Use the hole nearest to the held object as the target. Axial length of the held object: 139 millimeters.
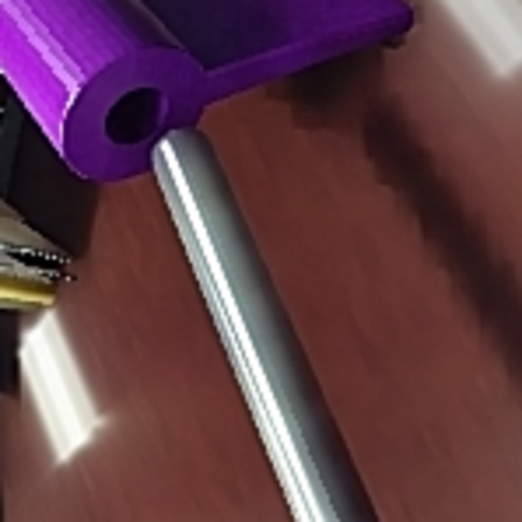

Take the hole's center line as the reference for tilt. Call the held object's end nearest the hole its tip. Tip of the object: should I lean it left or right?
Left.
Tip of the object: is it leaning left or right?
Right.
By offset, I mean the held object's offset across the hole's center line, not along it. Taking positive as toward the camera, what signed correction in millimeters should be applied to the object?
+6 mm
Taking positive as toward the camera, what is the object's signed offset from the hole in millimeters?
-6 mm
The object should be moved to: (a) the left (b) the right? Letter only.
a
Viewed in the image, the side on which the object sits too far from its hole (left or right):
Right
